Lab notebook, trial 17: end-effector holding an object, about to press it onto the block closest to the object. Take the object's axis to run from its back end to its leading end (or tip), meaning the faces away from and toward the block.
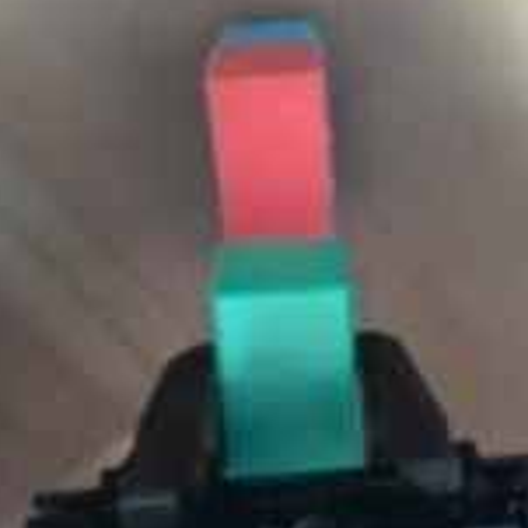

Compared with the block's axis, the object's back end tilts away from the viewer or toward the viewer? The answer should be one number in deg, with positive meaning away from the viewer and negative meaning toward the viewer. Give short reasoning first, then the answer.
If it were straight, the object would be seen about 34° from end-on
It's seen about 30° from end-on
Its back end leans 34 - 30 = 4° toward the viewer, so its leading end points away from the viewer
So: -4
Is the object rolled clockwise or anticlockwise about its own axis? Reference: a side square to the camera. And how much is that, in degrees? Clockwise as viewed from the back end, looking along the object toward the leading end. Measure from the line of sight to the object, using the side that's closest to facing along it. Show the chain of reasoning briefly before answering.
Across its leading end, its midline runs from (230, 351) to (348, 343)
Square to the camera, that would run from (229, 348) to (348, 346)
So it's rolled about 3° anticlockwise
So: Anticlockwise, 3°
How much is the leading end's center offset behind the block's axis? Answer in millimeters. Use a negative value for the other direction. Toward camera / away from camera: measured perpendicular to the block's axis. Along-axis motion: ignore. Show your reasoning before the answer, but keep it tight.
Leading end at (289, 347), block at (274, 186)
Gap along the axis ≈ 25.4 mm
Pushed straight on, it lands at (288, 295)
Its miss has a component of 108.7 px away from the viewer
Scale that way ≈ 3.34 px/mm
Offset = 108.7 / 3.34 = 32.5 mm
So: 32.5
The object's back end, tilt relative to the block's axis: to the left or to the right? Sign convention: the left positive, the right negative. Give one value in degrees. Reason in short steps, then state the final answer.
Leading end at (289, 347)
20 mm back along its center line: (289, 391)
If it were straight, that would be at (290, 397)
The difference has a component of 0.8 px to the left
At about 4.4 px/mm, that's 0.8 / 4.4 = 0.2 mm
Its back end leans asin(0.2 / 20) = 1° that way, so its leading end points to the right
So: 1
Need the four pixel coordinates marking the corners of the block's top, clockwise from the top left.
(203, 77), (324, 69), (336, 282), (229, 290)
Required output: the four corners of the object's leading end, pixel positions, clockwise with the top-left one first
(218, 240), (343, 232), (353, 443), (240, 451)
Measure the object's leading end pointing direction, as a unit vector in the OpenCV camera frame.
[-0.08, -0.38, 0.92]
